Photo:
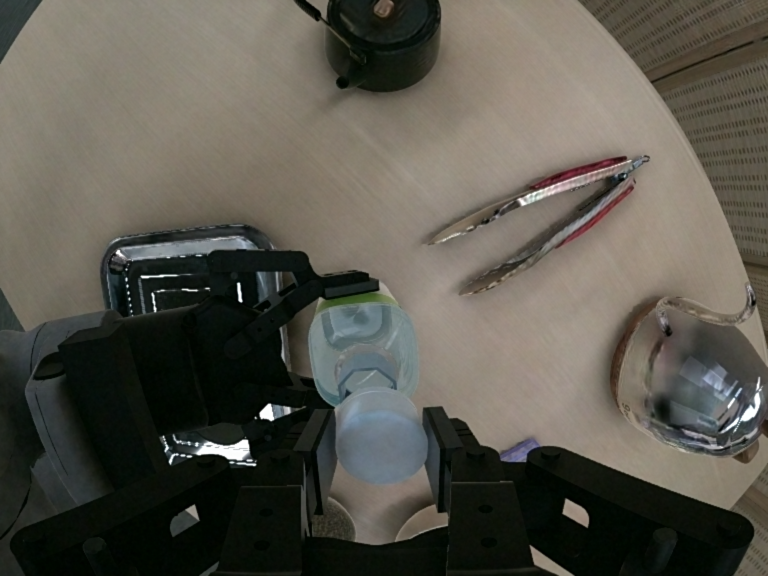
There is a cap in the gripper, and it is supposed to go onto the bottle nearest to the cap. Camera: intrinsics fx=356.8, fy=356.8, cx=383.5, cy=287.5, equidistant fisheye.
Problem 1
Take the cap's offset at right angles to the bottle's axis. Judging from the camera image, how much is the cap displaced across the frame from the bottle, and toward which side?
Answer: 4.1 mm toward the right

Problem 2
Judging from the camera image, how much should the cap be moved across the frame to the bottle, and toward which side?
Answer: 4.1 mm toward the left
